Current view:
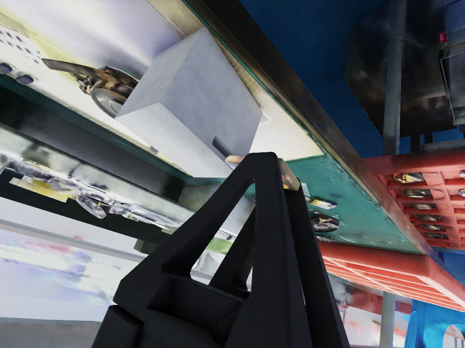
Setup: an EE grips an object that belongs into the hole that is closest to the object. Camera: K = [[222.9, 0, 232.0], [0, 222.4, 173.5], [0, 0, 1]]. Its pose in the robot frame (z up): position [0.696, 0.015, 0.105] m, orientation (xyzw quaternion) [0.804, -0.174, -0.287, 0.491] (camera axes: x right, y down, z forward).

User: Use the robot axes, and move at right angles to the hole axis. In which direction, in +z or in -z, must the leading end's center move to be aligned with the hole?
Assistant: -z

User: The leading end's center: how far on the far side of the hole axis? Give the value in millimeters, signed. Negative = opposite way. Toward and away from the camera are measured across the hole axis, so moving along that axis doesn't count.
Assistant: 1.2

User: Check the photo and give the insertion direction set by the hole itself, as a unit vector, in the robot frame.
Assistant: [-1.00, 0.00, 0.00]

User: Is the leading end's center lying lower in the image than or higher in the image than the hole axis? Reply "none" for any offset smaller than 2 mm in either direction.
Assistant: lower

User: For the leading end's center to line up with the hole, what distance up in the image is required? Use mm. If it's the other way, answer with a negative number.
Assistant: 10.0
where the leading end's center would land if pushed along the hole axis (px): x=228, y=169
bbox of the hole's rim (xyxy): [211, 135, 239, 168]
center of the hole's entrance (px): x=226, y=152
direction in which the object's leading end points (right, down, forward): [-0.74, -0.10, 0.67]
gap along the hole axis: 6.2 mm
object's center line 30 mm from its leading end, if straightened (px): x=286, y=168

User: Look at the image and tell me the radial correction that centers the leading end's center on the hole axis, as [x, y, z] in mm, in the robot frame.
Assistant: [0.0, 6.2, -7.9]

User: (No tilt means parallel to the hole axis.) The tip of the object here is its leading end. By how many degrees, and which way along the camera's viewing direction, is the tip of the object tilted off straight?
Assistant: 3° away from the camera

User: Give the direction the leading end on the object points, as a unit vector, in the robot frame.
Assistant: [-0.99, 0.00, -0.11]

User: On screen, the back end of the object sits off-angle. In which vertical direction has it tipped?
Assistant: Down

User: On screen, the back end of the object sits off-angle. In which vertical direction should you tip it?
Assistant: Up
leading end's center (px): x=237, y=169
